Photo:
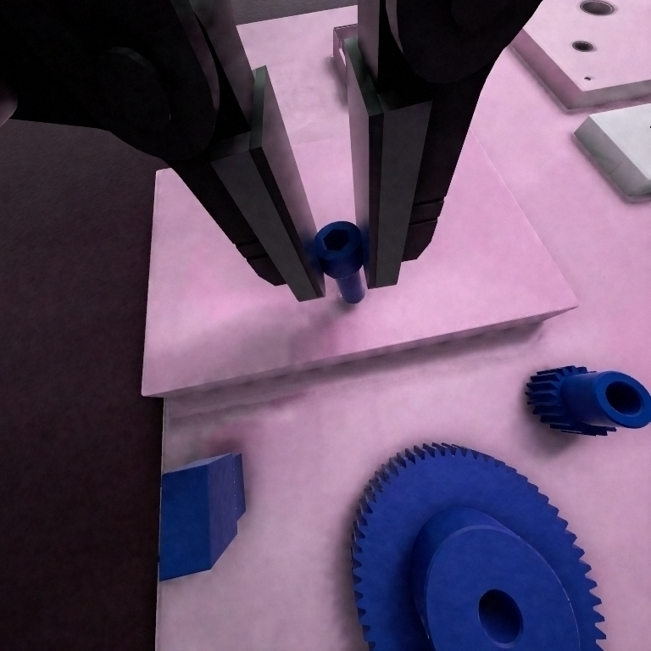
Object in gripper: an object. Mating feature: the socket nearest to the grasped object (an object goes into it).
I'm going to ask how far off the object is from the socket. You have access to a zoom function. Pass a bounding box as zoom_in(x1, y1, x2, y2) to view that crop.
zoom_in(310, 220, 430, 340)
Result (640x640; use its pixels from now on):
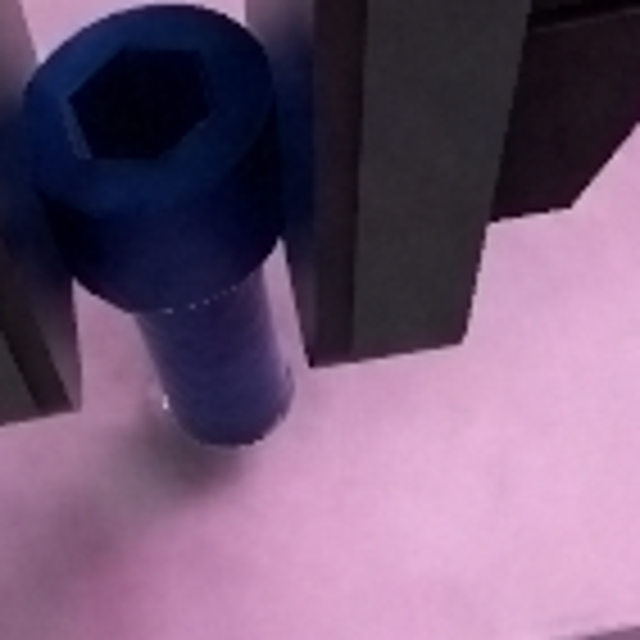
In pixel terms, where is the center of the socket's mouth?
[228, 387]
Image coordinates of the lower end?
[228, 395]
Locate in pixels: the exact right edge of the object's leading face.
[289, 397]
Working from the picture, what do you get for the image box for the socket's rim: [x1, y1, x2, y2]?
[166, 332, 290, 445]
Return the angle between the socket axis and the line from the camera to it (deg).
27 degrees
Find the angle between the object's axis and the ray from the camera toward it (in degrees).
31 degrees
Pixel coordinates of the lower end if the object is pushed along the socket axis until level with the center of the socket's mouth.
[226, 411]
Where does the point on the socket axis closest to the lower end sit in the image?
[230, 371]
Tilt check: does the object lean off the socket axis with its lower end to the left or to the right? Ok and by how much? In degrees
right, 13 degrees
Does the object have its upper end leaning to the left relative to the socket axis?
yes
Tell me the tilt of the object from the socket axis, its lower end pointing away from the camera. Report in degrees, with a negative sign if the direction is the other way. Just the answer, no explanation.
-1
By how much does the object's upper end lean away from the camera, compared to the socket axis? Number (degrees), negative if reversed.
1
